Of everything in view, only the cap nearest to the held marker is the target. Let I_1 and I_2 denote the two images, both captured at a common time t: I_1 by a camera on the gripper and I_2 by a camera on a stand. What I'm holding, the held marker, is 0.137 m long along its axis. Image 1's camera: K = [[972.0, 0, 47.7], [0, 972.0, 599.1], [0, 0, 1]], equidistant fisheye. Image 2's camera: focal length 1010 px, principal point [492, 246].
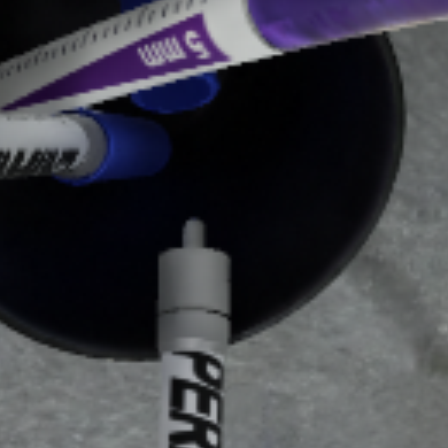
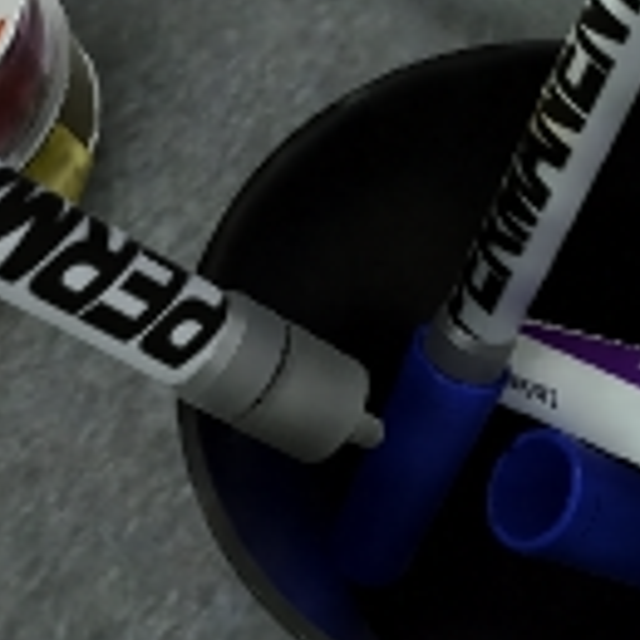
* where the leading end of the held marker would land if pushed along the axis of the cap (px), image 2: [523, 493]

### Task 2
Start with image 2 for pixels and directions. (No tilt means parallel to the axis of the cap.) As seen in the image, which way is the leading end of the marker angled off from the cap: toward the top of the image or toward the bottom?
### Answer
bottom

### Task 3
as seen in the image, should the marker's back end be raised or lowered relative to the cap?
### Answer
it should be lowered.
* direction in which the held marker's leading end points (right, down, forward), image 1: [0.04, -1.00, -0.03]
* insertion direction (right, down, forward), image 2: [0.68, 0.41, 0.61]
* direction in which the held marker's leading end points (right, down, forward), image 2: [0.68, 0.51, 0.53]

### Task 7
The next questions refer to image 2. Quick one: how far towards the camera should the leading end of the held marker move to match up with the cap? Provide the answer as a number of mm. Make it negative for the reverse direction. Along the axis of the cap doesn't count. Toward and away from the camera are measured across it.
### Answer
1.1
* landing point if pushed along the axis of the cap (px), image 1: [176, 96]

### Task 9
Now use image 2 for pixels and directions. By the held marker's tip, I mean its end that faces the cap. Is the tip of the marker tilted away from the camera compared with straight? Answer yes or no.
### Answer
no

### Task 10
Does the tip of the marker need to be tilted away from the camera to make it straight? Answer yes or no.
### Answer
yes
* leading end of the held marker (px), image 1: [194, 219]
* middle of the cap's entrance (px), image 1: [175, 93]
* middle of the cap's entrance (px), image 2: [531, 488]
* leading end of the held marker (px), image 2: [380, 438]
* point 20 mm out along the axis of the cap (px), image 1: [188, 186]
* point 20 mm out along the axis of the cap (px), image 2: [425, 445]
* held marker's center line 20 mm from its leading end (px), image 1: [193, 321]
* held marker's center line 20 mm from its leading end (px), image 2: [246, 364]
